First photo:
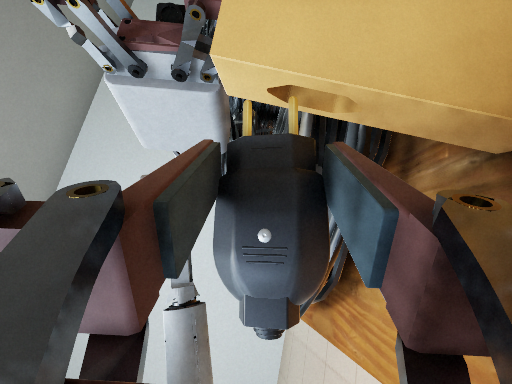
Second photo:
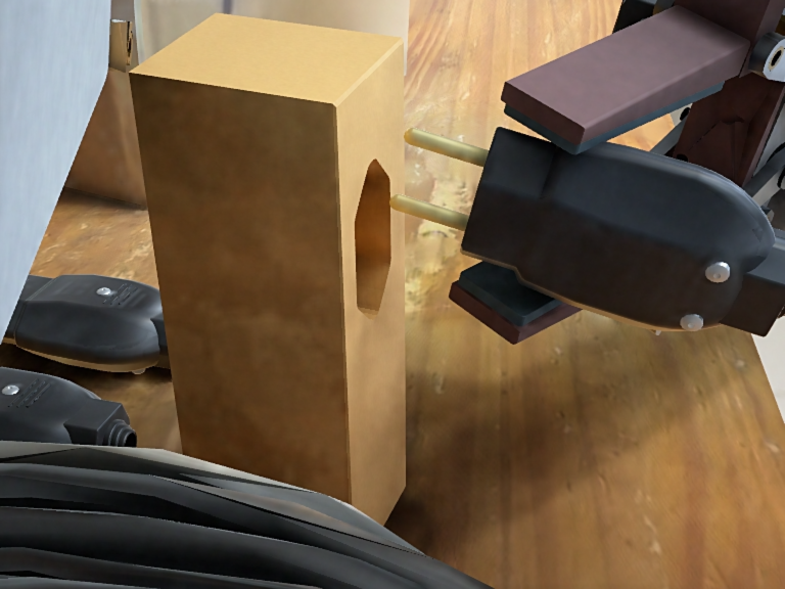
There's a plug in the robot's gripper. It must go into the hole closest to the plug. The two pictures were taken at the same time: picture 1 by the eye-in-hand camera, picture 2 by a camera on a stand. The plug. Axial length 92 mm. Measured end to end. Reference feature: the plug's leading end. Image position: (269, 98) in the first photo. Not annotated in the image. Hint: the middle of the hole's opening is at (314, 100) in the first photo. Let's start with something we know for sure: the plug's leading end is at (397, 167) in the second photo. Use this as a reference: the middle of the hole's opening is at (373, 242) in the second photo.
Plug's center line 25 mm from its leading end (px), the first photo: (269, 157)
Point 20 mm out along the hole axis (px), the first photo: (303, 146)
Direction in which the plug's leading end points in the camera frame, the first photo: [0.01, -0.99, 0.13]
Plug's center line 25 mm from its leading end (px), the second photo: (506, 201)
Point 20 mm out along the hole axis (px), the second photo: (457, 258)
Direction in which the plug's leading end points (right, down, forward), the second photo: [-0.95, -0.30, 0.07]
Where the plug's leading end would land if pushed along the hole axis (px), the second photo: (378, 164)
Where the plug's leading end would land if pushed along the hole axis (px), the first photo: (272, 87)
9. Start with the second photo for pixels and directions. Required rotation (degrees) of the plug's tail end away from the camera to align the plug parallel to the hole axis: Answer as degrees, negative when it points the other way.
-13
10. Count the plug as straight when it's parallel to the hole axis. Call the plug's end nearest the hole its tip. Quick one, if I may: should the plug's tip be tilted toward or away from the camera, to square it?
Away
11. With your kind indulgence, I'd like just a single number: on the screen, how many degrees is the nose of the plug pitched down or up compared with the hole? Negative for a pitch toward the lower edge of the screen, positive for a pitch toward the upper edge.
+7°
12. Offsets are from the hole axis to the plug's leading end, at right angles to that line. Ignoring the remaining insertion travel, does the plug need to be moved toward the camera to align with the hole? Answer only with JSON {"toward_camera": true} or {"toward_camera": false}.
{"toward_camera": false}
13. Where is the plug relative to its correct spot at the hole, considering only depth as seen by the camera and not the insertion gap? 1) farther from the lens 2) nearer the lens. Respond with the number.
2
